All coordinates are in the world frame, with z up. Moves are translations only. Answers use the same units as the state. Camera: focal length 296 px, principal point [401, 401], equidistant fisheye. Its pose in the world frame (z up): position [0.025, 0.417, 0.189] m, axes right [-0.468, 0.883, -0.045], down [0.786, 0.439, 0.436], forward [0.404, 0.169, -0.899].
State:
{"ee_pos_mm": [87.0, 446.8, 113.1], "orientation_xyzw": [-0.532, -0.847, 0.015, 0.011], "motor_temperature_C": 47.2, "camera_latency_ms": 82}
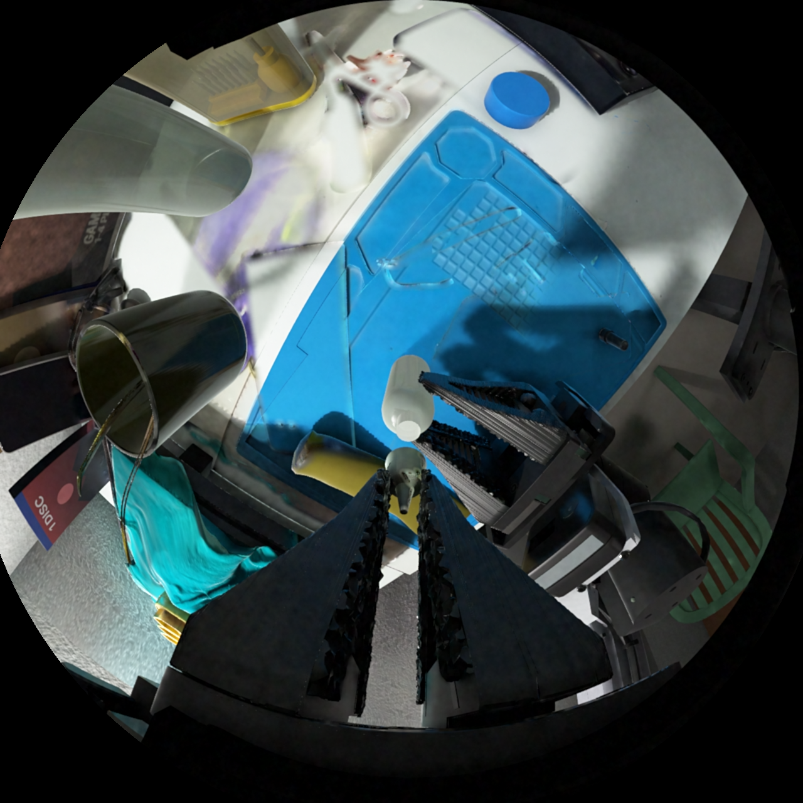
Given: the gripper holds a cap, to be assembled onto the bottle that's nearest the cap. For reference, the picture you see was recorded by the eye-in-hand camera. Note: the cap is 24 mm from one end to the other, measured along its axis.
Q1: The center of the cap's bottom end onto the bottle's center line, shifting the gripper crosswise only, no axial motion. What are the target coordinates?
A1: [89.5, 448.3, 113.1]

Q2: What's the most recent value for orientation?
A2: [-0.532, -0.847, 0.015, 0.011]
